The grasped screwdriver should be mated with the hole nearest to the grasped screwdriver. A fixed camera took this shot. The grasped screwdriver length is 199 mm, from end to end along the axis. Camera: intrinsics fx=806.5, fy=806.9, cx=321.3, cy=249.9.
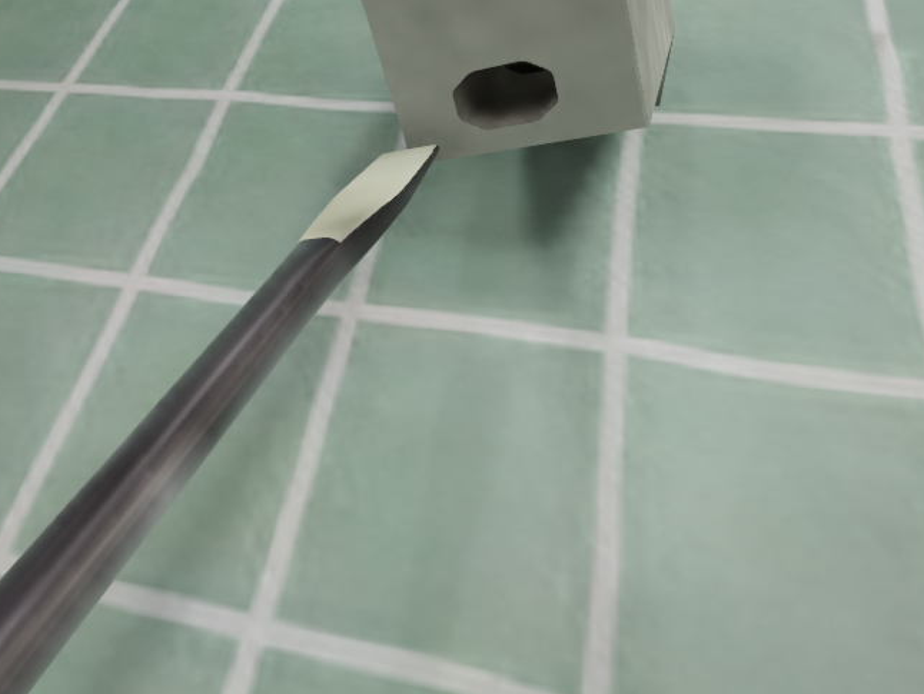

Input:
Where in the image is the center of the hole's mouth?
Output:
[503, 96]
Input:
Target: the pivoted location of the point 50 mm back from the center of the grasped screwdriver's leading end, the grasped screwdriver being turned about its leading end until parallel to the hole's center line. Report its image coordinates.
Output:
[199, 409]
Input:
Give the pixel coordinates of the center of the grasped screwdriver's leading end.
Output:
[410, 152]
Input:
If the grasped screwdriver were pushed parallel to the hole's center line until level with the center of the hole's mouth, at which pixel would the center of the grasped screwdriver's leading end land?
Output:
[434, 122]
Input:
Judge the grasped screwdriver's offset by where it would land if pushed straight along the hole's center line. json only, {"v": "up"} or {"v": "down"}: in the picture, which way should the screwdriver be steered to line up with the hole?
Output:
{"v": "up"}
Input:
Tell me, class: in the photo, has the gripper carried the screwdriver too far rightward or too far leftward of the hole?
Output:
It has carried it too far leftward.
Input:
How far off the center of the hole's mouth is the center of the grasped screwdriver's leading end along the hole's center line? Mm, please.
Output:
10.3 mm
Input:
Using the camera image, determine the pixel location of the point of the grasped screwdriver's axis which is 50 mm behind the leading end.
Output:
[193, 416]
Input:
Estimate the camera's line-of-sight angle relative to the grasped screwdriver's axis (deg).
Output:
32 deg
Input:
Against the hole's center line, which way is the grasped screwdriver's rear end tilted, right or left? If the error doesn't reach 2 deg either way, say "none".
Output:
none
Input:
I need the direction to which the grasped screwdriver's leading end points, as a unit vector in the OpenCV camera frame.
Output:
[0.42, -0.50, 0.75]
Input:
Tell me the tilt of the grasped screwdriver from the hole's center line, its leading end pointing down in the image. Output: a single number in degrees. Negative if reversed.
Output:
-1
